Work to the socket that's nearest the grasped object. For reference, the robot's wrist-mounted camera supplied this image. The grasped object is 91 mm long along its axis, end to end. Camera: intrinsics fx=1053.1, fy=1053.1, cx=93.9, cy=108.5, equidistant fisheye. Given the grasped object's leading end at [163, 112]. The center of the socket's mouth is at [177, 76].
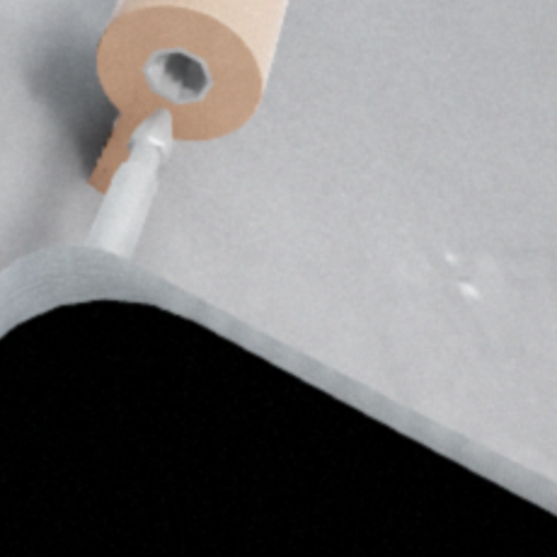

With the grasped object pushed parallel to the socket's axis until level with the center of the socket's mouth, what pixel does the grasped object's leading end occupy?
[173, 85]
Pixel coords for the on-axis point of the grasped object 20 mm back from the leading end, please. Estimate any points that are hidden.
[133, 188]
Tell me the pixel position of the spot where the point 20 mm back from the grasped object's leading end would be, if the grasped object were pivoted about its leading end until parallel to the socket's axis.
[134, 188]
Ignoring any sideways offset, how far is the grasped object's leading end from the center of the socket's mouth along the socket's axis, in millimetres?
8.0 mm
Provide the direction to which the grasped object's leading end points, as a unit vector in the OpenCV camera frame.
[0.30, -0.62, 0.72]
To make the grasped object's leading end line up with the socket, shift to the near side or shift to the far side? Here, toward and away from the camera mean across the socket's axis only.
near side
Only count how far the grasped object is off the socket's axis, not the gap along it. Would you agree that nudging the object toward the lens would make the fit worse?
No
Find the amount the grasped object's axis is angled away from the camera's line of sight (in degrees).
42°
